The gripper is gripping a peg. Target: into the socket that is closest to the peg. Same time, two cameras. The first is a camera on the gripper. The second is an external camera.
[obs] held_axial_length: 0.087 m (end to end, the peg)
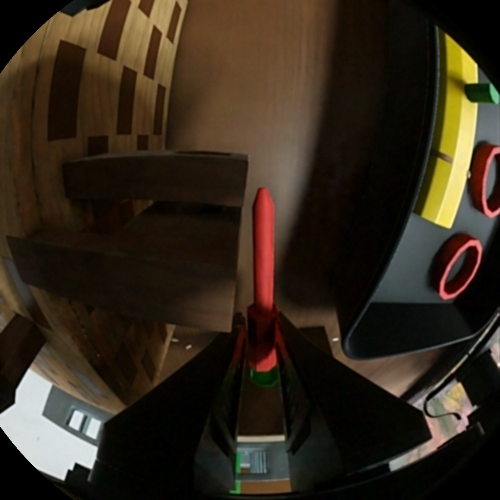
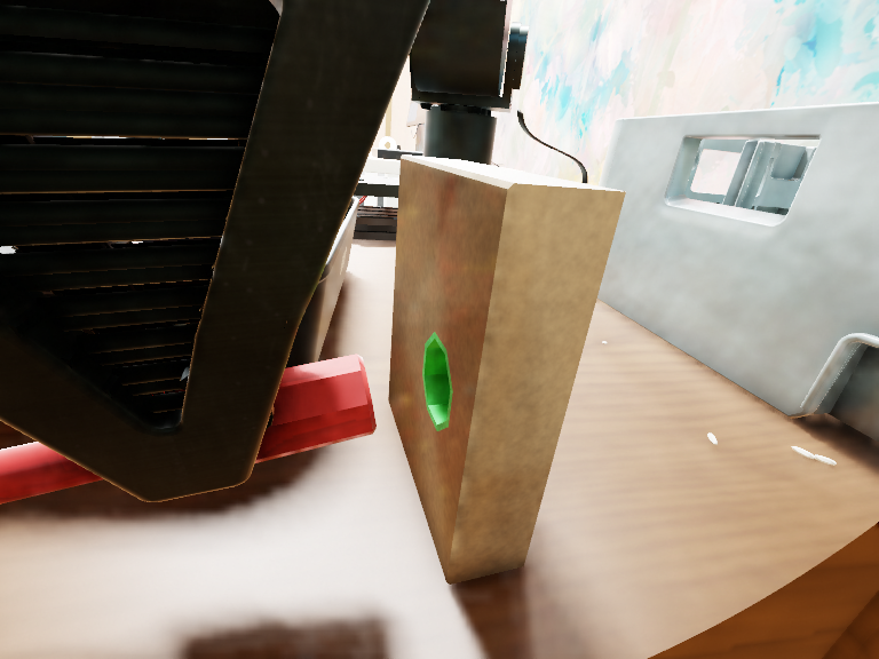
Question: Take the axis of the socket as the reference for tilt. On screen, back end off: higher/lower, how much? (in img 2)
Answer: Lower, 8°
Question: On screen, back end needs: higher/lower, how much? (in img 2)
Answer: Higher, 8°
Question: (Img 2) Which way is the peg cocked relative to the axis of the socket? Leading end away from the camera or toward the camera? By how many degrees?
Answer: toward, 6°
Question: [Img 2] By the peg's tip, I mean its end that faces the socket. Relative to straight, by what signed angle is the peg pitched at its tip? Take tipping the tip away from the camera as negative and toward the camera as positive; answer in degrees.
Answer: +6°
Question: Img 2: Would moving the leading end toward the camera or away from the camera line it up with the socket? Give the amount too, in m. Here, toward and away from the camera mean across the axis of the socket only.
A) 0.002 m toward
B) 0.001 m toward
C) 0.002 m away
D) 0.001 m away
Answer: C
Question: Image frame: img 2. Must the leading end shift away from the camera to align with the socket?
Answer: yes
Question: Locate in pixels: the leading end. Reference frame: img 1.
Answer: (262, 362)
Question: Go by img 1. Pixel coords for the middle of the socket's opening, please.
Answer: (265, 373)
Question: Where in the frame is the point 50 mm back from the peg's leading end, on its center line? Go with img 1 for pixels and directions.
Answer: (263, 280)
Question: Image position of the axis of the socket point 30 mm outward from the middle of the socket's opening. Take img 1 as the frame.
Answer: (266, 344)
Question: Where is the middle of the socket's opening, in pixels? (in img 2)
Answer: (435, 381)
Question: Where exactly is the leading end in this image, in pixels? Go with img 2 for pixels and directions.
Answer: (369, 393)
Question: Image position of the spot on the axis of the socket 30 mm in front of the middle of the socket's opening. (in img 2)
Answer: (271, 395)
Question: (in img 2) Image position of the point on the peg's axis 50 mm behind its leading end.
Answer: (48, 465)
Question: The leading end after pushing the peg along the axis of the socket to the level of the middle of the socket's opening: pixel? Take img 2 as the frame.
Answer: (438, 387)
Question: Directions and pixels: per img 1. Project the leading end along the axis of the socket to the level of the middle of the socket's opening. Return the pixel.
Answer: (261, 373)
